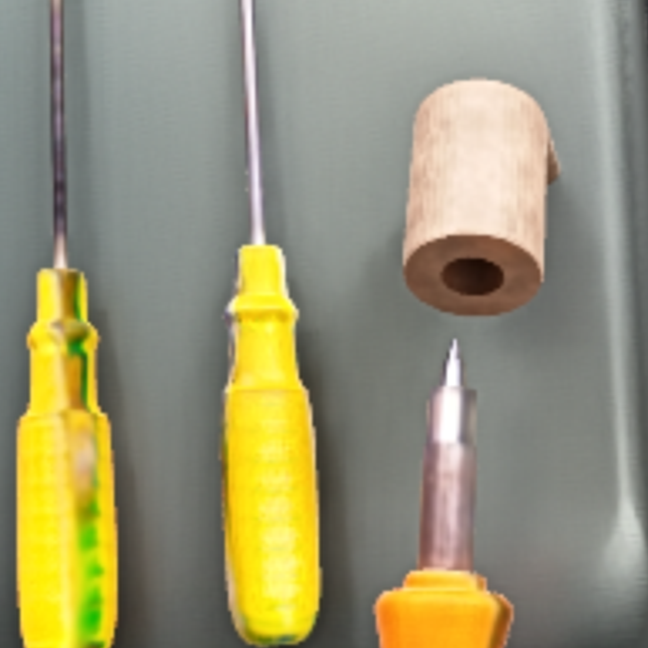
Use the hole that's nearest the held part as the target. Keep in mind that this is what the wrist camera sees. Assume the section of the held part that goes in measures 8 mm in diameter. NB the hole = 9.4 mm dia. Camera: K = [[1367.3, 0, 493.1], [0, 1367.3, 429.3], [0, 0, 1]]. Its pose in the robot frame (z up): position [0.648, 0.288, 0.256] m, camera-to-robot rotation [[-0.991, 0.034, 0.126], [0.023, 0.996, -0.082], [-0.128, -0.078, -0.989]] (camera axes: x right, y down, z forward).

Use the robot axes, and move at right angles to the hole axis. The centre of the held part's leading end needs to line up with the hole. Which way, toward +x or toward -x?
-x
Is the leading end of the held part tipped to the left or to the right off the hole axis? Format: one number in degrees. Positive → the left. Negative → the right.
1
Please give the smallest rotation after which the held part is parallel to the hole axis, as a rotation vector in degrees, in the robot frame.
[18, -1, 2]
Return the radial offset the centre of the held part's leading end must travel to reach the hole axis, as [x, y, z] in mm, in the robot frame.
[-3.0, -2.2, 4.5]
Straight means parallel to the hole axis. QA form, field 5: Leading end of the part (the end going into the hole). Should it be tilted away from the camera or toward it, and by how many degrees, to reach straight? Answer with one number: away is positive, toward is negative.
18°
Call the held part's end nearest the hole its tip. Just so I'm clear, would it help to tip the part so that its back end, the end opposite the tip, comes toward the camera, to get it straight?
Yes
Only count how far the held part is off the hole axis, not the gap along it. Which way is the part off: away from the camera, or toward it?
away
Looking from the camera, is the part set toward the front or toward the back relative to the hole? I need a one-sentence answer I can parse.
It is set toward the back.
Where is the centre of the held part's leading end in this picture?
(455, 340)
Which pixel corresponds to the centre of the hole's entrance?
(472, 276)
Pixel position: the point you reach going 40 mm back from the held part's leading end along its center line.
(444, 611)
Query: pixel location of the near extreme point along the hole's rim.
(474, 257)
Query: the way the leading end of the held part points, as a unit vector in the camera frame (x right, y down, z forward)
[0.03, -0.98, 0.21]
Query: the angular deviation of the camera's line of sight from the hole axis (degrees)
53°
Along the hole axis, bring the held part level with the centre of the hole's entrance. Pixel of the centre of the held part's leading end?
(457, 297)
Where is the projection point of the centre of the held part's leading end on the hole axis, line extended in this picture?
(470, 320)
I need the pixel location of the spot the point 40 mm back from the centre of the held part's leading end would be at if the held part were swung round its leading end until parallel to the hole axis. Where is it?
(440, 588)
